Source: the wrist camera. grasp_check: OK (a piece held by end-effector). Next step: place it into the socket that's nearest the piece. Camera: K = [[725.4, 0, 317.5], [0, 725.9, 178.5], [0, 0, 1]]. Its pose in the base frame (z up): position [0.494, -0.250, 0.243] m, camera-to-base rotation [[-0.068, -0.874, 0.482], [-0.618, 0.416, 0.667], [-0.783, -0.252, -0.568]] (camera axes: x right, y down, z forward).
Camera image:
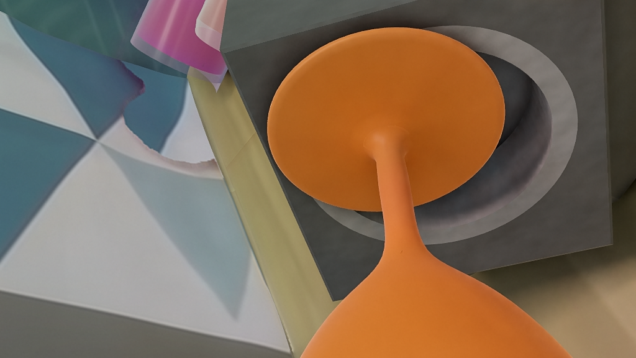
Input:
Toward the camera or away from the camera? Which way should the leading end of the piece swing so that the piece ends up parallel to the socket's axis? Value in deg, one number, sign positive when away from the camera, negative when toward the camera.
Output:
+3

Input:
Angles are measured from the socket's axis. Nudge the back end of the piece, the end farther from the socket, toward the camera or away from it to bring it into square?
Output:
Toward the camera

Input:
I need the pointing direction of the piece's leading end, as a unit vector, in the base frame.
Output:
[0.96, 0.20, -0.20]

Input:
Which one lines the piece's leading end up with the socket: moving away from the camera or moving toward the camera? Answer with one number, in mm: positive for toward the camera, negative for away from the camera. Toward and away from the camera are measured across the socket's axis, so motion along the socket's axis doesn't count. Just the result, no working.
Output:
-16

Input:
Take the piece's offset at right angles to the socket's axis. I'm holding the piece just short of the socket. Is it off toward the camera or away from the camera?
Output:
It's off toward the camera.

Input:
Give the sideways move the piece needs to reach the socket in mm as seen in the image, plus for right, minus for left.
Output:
+15 mm

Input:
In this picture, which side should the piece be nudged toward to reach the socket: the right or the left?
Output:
It should be nudged toward the right.

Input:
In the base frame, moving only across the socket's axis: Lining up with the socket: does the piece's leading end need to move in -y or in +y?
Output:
-y

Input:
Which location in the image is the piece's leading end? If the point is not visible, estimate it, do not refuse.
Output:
(385, 126)

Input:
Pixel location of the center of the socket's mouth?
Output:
(435, 149)

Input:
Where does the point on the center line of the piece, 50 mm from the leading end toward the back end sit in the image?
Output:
(403, 246)

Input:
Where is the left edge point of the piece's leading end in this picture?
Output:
(271, 149)

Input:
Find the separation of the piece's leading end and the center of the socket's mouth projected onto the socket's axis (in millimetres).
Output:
3 mm

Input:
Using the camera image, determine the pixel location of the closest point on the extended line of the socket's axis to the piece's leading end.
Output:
(437, 155)

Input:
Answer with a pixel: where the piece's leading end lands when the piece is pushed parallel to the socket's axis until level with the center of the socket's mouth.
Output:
(384, 120)
